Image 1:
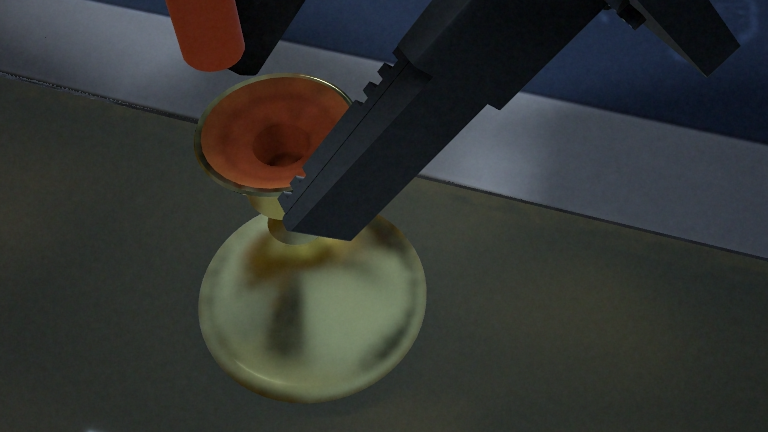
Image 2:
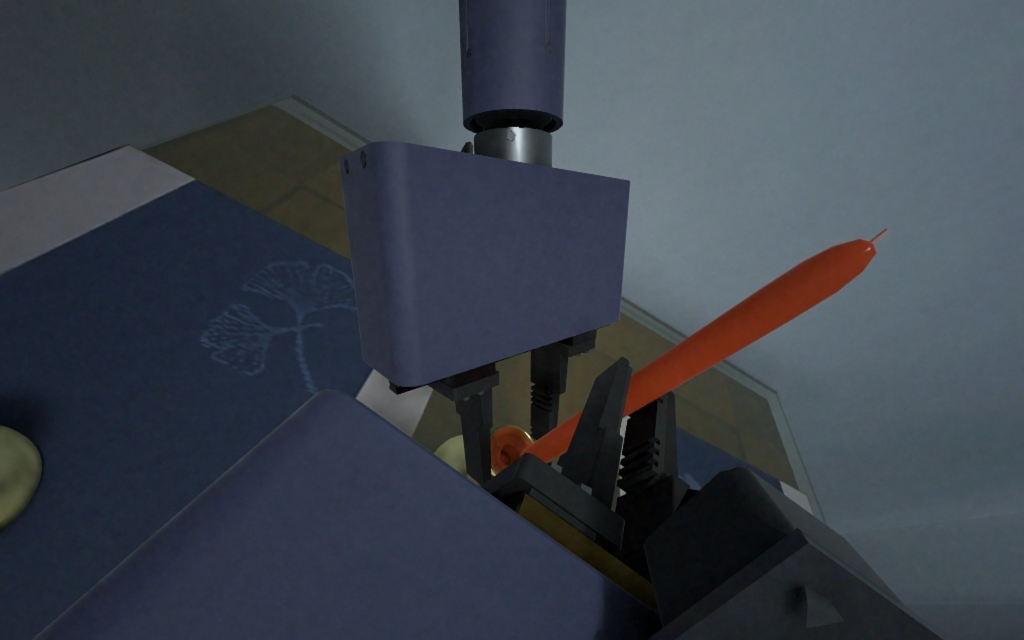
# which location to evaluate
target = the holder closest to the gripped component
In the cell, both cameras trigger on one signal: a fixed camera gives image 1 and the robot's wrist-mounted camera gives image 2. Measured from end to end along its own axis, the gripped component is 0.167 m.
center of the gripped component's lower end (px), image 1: (214, 54)
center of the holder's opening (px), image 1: (277, 128)
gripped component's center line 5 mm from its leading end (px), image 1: (208, 31)
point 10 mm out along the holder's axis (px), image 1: (269, 92)
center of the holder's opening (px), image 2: (513, 452)
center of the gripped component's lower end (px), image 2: (528, 459)
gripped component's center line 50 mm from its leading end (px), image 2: (579, 427)
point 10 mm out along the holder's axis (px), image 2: (521, 447)
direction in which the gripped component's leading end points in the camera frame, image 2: [-0.42, 0.57, 0.70]
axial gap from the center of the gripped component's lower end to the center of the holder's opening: 19 mm
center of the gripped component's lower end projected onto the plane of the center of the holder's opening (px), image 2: (512, 468)
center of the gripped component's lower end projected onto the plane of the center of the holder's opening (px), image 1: (235, 124)
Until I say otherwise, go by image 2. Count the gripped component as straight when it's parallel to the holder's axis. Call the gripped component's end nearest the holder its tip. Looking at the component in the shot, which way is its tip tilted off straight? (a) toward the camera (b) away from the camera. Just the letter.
b
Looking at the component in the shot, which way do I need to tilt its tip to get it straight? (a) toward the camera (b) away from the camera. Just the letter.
a
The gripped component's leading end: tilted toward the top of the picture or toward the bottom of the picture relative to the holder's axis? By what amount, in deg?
down, 1°
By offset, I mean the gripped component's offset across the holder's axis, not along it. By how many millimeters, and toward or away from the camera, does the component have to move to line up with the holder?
5 mm away from the camera.
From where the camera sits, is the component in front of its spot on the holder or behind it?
in front
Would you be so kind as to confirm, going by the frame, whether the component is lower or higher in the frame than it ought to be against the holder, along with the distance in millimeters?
Lower, 7 mm
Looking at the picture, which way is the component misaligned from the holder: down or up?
Down
